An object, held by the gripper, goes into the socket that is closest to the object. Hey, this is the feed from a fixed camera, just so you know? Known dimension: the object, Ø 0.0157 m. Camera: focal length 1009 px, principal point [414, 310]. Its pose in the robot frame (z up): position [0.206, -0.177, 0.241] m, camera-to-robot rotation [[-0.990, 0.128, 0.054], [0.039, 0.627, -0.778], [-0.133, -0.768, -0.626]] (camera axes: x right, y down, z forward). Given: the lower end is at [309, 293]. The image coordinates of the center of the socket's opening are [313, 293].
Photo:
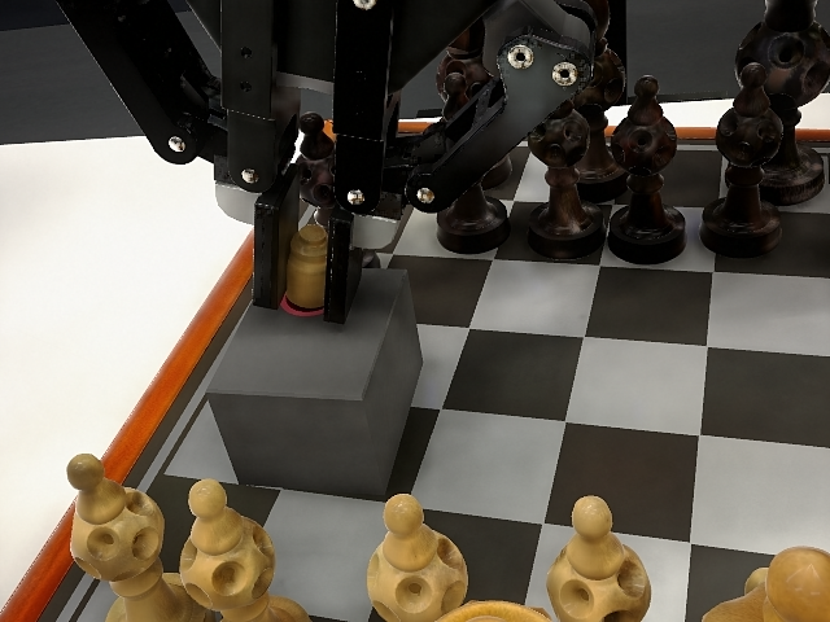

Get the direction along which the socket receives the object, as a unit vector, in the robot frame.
[0.00, 0.00, -1.00]

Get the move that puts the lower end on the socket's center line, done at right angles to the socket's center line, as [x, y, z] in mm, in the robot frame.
[-0.7, -2.2, 0.0]

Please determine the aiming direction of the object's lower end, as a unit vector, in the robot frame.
[0.24, -0.07, -0.97]

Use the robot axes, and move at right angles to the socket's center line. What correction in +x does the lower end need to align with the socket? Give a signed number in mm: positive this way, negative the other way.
-0.7

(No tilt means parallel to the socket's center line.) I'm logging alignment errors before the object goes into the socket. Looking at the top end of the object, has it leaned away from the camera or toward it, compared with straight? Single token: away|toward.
toward

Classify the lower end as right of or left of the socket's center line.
Left

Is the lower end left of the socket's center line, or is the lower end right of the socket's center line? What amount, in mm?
Left, 1.1 mm

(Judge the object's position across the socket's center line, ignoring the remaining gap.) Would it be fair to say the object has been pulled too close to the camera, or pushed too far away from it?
pulled

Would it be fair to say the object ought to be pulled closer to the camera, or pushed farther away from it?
pushed

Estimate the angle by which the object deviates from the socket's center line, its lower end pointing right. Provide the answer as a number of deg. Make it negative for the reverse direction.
-13

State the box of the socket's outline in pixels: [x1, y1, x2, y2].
[285, 276, 341, 311]

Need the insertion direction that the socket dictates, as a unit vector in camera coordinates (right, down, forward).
[0.13, 0.77, 0.63]

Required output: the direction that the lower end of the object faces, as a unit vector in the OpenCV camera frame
[-0.11, 0.73, 0.67]

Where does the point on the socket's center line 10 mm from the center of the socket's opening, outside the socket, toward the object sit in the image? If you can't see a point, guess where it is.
[306, 267]

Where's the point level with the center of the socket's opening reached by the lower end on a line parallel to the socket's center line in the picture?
[310, 298]
